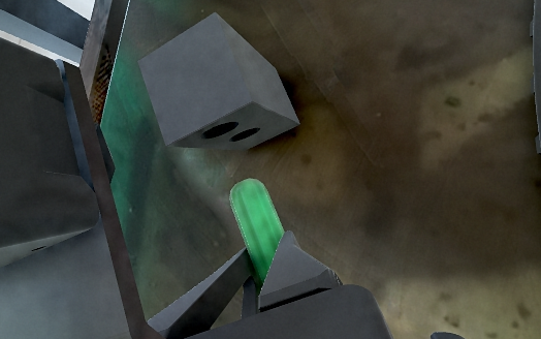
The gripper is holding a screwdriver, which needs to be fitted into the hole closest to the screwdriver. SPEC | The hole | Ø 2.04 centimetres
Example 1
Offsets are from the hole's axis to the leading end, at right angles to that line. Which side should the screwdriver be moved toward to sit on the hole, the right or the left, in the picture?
left

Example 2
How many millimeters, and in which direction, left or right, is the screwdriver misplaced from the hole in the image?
2 mm, right

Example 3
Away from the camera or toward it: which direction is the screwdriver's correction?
Toward the camera.

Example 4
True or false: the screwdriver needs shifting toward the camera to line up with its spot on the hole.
True

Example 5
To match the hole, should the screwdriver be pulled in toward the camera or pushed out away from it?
Pulled in
